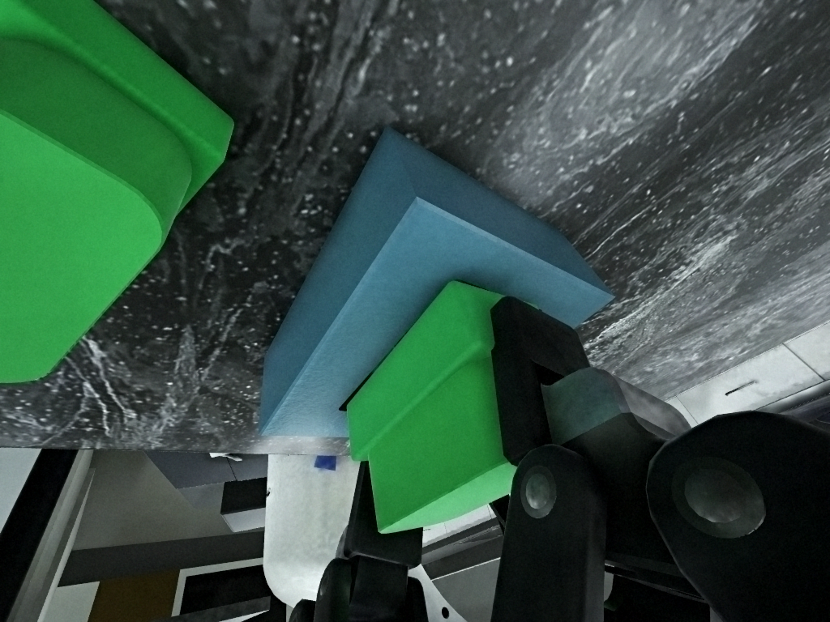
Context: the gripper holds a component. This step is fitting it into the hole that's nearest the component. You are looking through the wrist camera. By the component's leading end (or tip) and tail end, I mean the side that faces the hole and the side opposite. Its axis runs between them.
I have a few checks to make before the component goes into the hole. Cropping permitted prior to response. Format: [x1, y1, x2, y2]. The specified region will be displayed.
[270, 232, 660, 622]
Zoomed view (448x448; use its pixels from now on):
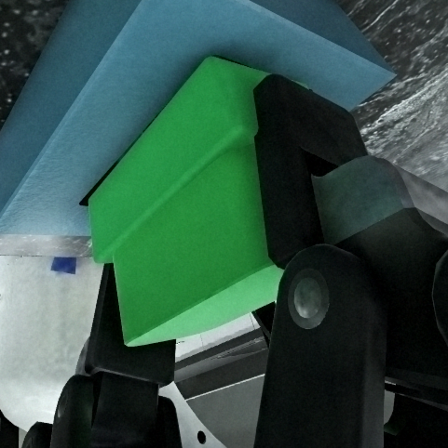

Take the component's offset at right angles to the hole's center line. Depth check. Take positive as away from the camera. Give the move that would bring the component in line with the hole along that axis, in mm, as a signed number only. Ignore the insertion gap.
+3.8

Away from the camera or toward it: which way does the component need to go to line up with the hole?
away

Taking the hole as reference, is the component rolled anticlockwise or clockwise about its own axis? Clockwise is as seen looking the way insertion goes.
Anticlockwise

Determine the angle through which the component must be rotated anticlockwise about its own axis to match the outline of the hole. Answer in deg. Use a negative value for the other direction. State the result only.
-2.6

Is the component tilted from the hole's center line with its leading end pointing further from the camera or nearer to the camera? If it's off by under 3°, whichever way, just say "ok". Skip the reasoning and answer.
ok

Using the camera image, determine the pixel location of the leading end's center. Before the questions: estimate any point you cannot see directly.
(186, 148)

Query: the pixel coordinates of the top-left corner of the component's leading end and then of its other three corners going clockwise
(208, 53), (308, 84), (173, 203), (86, 200)

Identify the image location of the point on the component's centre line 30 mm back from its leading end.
(221, 262)

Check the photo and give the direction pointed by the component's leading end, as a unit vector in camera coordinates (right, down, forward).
[-0.22, -0.75, 0.62]

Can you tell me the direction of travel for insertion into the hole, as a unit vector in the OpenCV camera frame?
[-0.22, -0.74, 0.63]

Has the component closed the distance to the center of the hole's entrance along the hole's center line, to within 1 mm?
Yes

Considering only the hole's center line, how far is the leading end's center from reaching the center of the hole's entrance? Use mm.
0.7 mm

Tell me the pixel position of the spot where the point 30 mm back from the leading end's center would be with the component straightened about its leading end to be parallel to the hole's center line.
(220, 262)

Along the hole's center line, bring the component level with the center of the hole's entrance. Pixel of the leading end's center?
(185, 145)

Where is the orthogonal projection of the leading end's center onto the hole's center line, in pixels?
(186, 155)
